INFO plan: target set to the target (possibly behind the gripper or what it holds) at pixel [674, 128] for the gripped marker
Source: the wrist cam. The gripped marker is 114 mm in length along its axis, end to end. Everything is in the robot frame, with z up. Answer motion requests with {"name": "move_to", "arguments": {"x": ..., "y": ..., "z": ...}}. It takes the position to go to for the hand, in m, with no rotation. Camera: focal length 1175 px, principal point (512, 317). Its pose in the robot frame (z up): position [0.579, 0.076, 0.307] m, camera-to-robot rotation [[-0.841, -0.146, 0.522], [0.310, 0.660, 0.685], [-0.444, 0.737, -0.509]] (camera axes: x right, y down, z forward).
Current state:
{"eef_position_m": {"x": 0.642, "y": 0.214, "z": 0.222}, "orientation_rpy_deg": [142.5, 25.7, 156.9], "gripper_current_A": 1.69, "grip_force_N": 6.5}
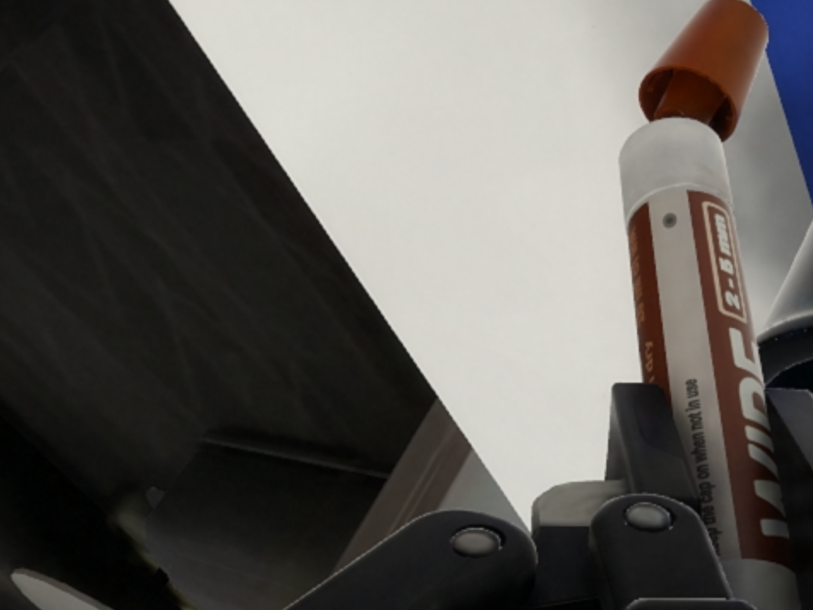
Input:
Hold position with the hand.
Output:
{"name": "move_to", "arguments": {"x": 0.642, "y": 0.214, "z": 0.222}}
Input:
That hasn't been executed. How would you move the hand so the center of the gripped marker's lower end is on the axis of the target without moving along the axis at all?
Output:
{"name": "move_to", "arguments": {"x": 0.644, "y": 0.214, "z": 0.222}}
